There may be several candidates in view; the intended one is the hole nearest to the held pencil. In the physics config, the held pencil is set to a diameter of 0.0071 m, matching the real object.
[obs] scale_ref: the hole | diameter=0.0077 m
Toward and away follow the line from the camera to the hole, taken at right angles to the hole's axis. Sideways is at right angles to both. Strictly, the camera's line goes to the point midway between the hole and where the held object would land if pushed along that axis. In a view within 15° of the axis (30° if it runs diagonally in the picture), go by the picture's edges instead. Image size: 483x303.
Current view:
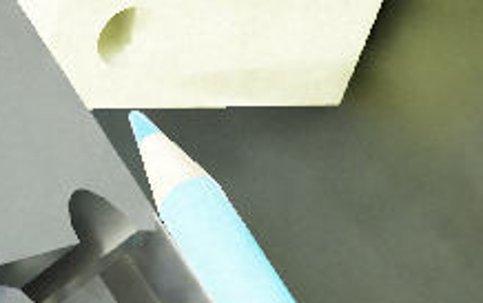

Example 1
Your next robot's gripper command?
Tilt the held pencil's rear end 8° right, pivoting on its leading end. Move the held pencil 5.4 mm right and 2.9 mm towards the camera. Then push it straight in.
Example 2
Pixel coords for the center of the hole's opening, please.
(127, 37)
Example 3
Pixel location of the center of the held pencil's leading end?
(133, 113)
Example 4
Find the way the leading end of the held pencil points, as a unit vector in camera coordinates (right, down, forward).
[-0.49, -0.74, 0.46]
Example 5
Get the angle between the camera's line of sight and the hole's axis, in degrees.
46°
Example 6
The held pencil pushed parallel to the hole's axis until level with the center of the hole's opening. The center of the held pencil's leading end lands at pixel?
(106, 84)
